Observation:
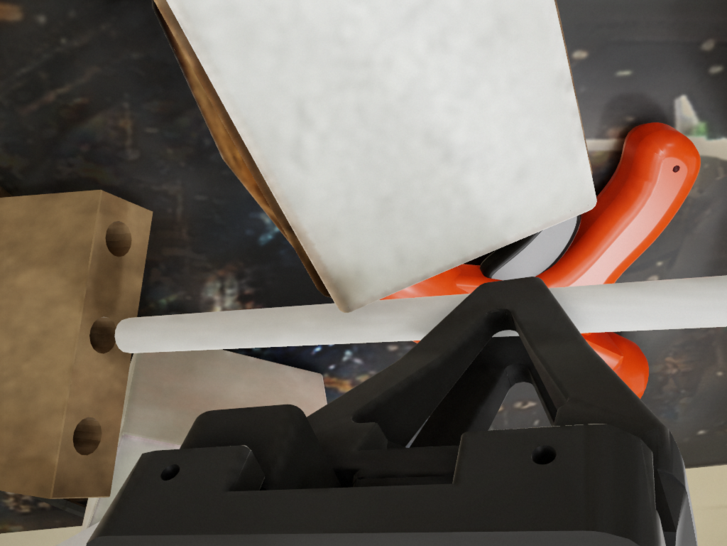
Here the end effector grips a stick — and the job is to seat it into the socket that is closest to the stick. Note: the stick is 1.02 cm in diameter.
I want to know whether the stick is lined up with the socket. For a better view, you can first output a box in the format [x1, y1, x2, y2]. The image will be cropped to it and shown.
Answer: [30, 220, 230, 420]
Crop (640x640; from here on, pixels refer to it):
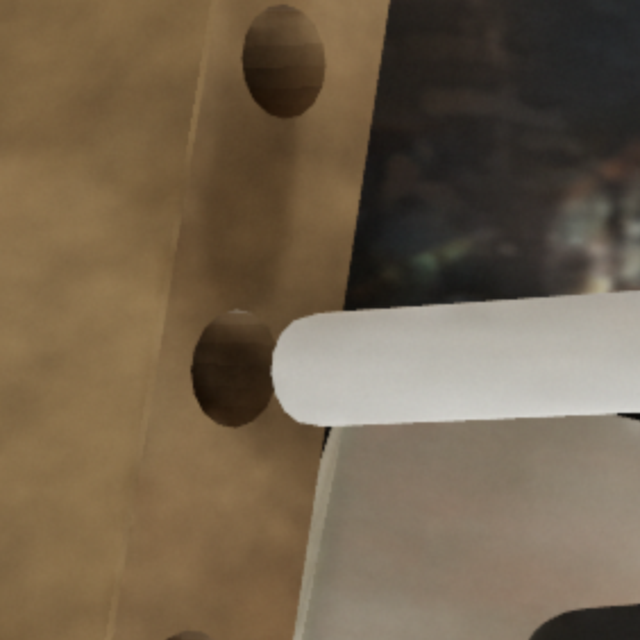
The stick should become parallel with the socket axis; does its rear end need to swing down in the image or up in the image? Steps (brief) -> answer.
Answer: Leading end at (310, 370)
30 mm back along its center line: (571, 355)
If it were straight, that would be at (570, 379)
The difference has a component of 23.8 px up in the image
At about 11.54 px/mm, that's 23.8 / 11.54 = 2.1 mm
Its rear end leans asin(2.1 / 30) = 4° that way, so its leading end points down in the image
Final answer: down
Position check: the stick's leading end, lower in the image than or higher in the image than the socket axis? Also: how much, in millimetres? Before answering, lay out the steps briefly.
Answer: Leading end at (310, 370), socket at (235, 368)
Gap along the axis ≈ 9.5 mm
Pushed straight in, it lands at (234, 367)
Its miss has a component of 0.8 px up in the image
Scale that way ≈ 10.68 px/mm
Offset = 0.8 / 10.68 = 0.1 mm
Final answer: higher, 0.1 mm
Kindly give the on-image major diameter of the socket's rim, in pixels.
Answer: 118 px
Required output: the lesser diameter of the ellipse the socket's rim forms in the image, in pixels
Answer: 87 px
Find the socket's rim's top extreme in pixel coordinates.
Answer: (239, 309)
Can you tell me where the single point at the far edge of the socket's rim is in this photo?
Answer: (279, 370)
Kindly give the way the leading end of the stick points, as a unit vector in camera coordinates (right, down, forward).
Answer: [-0.89, 0.08, 0.45]
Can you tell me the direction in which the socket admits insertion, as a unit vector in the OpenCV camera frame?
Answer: [-0.89, 0.01, 0.46]
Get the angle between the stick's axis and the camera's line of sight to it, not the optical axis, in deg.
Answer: 47 deg
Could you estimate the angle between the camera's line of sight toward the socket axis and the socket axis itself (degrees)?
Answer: 45 deg
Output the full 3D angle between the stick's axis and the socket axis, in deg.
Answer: 4 deg
